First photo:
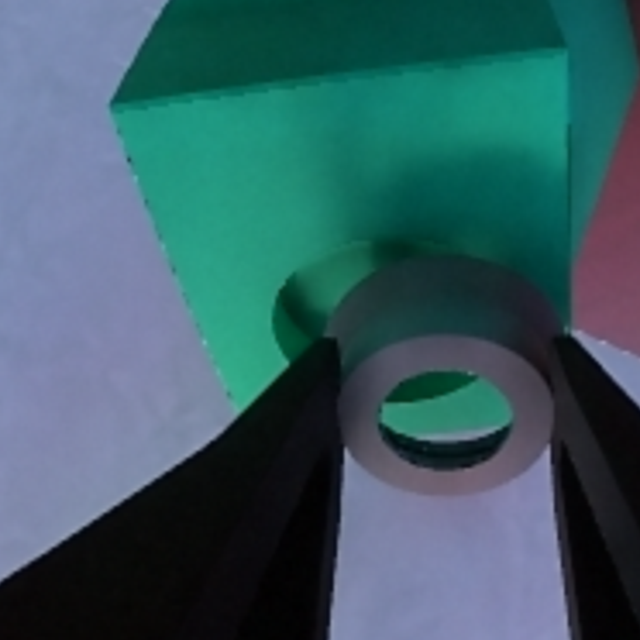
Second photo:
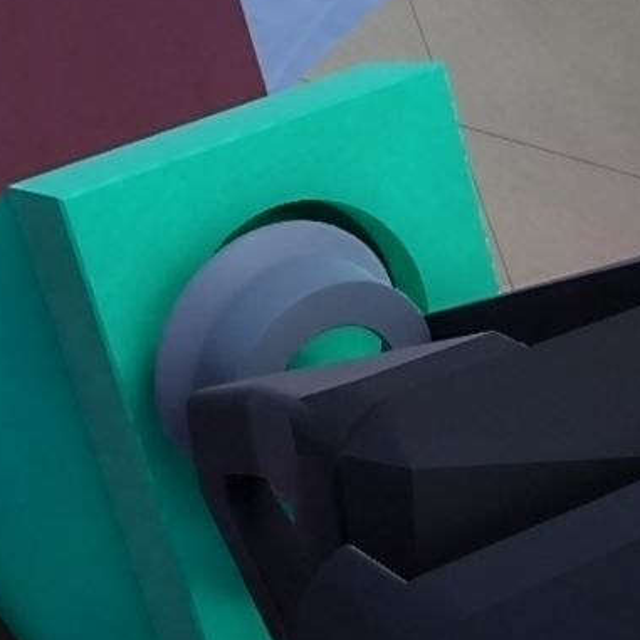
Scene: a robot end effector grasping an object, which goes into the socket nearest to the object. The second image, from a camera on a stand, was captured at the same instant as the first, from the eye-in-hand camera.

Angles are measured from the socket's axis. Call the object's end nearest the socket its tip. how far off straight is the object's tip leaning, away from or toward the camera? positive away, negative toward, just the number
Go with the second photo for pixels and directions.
-10°

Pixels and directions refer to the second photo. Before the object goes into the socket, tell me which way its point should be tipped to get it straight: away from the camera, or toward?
Away

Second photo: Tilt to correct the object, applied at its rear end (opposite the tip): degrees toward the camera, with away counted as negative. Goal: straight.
10°

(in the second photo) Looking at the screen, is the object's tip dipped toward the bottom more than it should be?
No

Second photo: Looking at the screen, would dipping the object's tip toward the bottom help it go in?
Yes

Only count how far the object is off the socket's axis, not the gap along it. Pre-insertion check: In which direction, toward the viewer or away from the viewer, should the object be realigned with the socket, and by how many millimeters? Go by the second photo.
Away from the viewer, 7.0 mm

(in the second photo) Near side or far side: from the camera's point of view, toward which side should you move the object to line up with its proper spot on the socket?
Far side

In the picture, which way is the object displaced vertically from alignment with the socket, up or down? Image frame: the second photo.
Down
